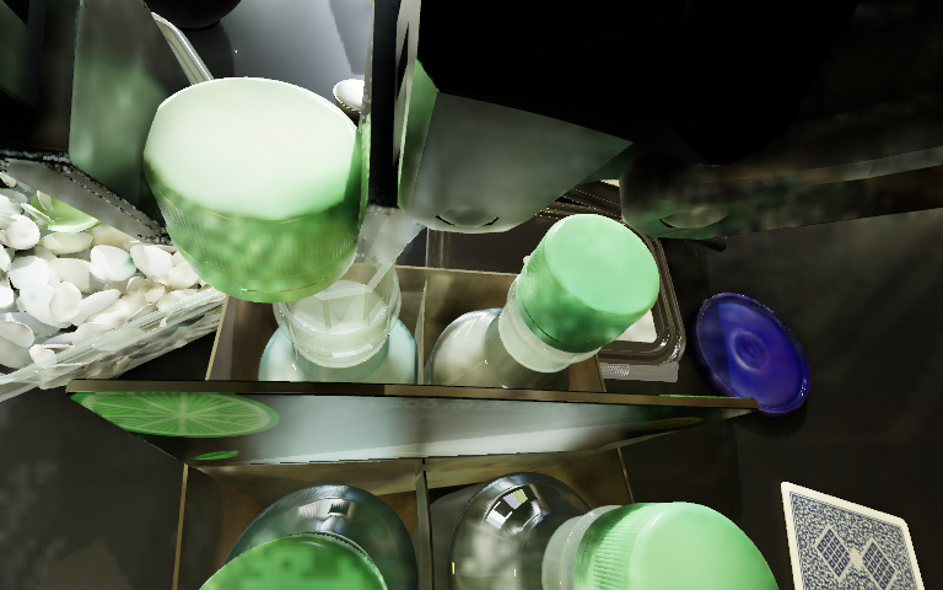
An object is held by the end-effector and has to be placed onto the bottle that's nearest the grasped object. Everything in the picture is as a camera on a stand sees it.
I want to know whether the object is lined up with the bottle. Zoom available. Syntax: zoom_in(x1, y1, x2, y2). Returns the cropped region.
zoom_in(50, 30, 460, 440)
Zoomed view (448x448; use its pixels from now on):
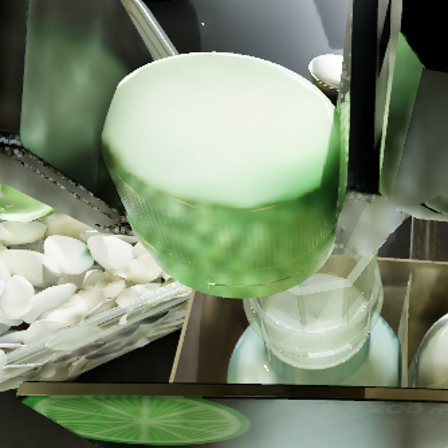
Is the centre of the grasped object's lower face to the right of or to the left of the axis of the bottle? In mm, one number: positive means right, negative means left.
-9
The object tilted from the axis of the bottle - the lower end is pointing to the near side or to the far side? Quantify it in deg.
near side, 1°
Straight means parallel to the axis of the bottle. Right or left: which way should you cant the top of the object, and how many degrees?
Left, 4 degrees
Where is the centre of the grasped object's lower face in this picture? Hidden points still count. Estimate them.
(246, 220)
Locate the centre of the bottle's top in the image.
(312, 238)
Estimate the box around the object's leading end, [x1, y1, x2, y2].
[142, 154, 337, 299]
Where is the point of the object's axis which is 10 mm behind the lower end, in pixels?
(239, 171)
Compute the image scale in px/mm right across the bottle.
6.5
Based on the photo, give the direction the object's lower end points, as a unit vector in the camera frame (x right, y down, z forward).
[-0.30, 0.49, 0.82]
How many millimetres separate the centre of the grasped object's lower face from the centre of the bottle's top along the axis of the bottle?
7 mm
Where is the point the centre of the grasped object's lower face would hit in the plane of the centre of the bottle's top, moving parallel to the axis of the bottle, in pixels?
(253, 246)
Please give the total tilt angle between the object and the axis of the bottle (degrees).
4°
